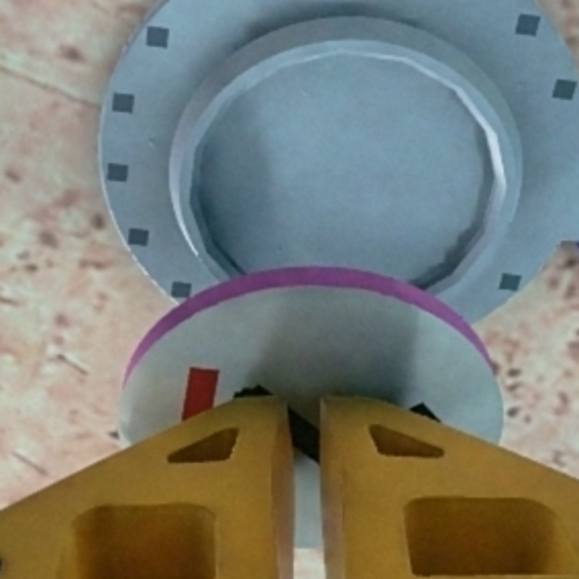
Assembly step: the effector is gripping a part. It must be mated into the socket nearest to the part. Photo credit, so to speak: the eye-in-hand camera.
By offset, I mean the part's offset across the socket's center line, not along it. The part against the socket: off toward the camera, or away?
away
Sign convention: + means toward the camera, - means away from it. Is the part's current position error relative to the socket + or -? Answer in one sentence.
The error is -.
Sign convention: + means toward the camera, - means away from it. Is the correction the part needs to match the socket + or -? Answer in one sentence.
The correction is +.
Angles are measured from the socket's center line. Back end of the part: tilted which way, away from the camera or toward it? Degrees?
Away from the camera, 6.0°
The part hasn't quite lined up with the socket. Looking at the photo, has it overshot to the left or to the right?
It has overshot to the left.
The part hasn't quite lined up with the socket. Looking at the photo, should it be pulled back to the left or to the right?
It should be pulled back to the right.
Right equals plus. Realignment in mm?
7 mm
